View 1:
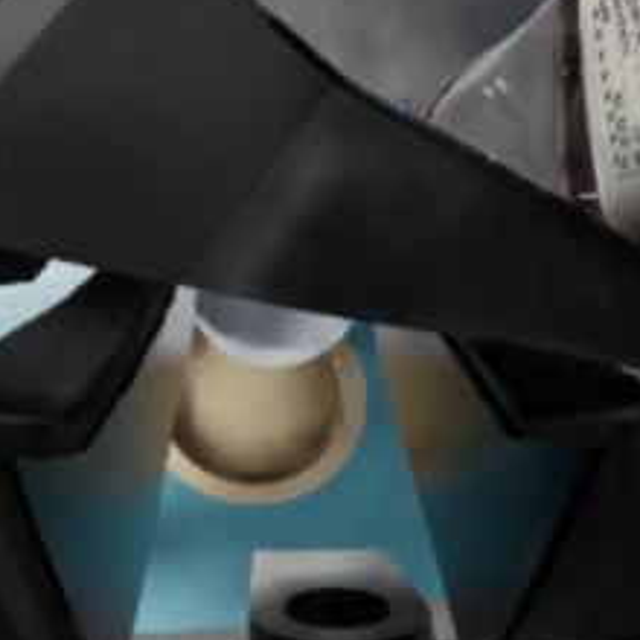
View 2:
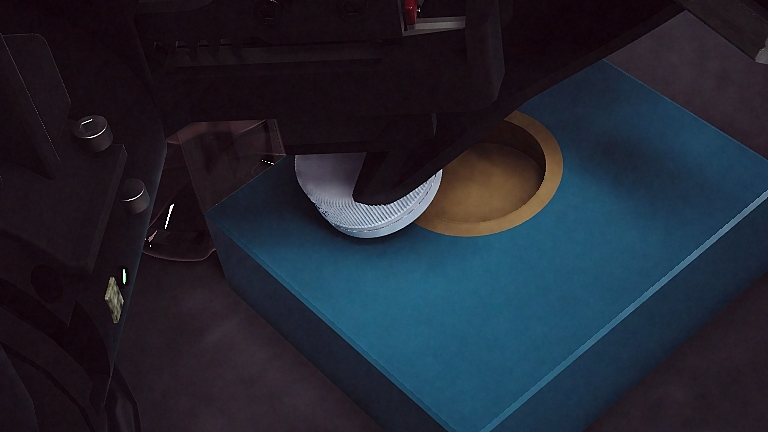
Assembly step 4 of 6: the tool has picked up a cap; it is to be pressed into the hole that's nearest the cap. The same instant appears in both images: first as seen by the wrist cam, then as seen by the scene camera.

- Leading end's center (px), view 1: [273, 282]
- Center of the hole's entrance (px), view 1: [251, 398]
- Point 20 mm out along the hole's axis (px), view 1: [247, 419]
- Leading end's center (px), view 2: [380, 180]
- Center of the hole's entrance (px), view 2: [473, 168]
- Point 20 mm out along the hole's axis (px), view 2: [465, 107]
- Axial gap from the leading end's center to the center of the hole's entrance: 7.8 mm
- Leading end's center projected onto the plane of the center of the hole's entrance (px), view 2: [385, 203]
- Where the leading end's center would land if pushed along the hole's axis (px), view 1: [273, 281]
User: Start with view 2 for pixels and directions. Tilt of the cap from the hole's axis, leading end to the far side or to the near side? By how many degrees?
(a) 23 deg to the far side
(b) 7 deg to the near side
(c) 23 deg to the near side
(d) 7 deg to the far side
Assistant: d
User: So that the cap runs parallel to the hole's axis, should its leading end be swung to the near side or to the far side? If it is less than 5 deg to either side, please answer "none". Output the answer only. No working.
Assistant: Near side
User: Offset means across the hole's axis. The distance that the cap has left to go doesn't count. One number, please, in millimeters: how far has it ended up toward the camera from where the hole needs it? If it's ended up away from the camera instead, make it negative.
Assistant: +6.1 mm
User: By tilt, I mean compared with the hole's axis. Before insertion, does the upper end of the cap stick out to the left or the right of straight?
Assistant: left
